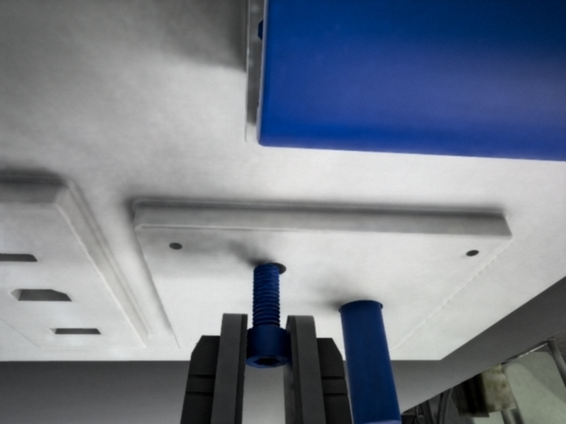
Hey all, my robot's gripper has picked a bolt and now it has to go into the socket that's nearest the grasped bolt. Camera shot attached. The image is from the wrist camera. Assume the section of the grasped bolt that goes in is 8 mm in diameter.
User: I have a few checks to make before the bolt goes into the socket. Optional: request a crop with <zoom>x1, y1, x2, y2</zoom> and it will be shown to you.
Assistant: <zoom>200, 230, 340, 370</zoom>
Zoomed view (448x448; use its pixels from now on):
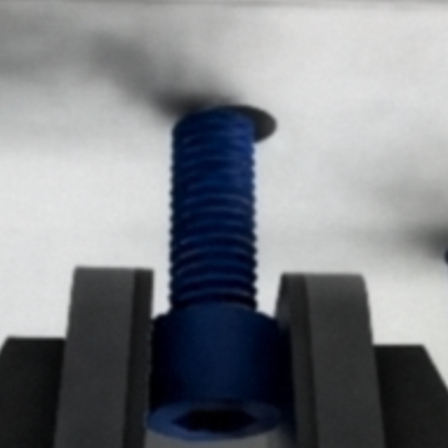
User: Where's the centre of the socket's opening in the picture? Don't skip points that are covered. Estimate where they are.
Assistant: (231, 127)
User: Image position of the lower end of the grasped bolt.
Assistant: (212, 128)
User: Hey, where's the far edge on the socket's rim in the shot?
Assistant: (231, 147)
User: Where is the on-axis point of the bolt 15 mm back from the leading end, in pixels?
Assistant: (213, 273)
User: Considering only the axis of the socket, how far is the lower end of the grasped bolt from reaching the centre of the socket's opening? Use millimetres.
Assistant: 2 mm
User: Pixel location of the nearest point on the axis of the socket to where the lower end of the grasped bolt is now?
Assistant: (231, 141)
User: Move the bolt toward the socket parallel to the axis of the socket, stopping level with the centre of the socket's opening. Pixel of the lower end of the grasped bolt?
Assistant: (212, 113)
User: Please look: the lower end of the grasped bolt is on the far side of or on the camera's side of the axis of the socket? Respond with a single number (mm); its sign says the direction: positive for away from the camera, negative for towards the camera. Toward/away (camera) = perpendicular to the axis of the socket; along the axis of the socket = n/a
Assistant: -3
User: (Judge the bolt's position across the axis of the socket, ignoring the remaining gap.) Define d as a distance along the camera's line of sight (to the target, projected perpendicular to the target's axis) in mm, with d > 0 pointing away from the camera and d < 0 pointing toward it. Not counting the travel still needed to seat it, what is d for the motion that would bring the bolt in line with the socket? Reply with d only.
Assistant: 3
